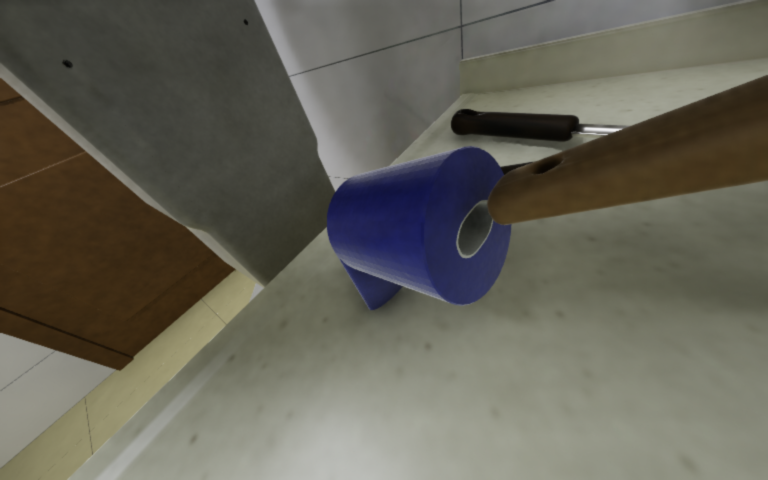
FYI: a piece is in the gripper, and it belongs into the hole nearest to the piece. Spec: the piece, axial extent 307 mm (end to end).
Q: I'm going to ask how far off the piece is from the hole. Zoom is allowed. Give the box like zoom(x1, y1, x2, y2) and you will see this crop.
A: zoom(378, 0, 768, 390)
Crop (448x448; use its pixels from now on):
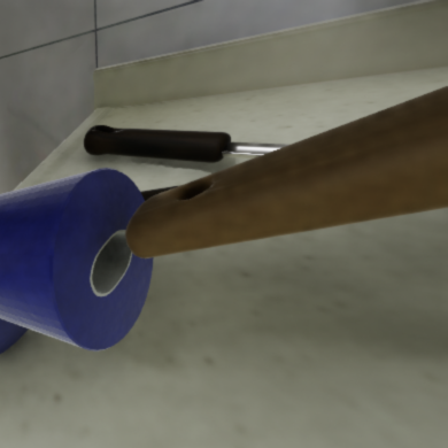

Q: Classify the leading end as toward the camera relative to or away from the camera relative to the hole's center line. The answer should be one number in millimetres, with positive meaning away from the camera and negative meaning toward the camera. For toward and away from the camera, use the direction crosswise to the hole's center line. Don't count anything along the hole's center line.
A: -2.9

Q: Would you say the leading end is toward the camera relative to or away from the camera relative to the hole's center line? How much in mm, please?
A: Toward, 2.9 mm

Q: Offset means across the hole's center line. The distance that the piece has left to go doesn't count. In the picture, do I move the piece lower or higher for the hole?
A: Move it lower in the picture.

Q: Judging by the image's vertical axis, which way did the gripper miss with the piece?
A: Up

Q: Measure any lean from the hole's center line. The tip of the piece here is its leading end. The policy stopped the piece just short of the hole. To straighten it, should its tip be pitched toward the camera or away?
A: Its tip should be pitched toward the camera.
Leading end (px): (135,229)
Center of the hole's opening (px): (113,262)
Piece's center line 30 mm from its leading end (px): (310,181)
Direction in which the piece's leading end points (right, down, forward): [-0.56, 0.12, 0.82]
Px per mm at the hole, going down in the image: 3.5
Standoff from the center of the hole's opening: 7.3 mm
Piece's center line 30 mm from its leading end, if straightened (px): (312,221)
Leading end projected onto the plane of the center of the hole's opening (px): (109,231)
